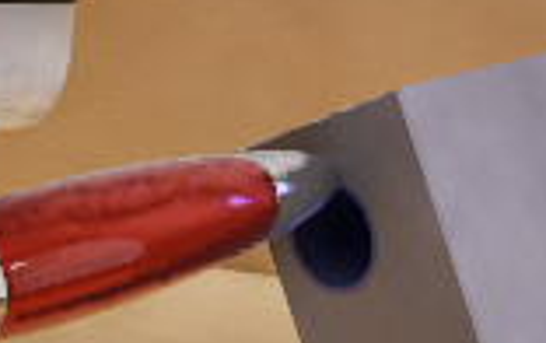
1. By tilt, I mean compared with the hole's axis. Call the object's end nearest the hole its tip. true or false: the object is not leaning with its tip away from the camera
false
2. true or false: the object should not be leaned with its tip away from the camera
true
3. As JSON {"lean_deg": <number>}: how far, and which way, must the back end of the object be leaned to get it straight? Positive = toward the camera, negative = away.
{"lean_deg": -6}
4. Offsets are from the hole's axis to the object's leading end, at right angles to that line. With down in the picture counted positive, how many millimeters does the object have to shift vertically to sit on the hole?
6.5 mm
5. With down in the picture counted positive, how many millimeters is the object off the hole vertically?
-6.5 mm
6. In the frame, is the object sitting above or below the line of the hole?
Above
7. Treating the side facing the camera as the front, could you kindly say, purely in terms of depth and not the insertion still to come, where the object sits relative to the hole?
In front of it
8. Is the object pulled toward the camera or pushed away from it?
pulled
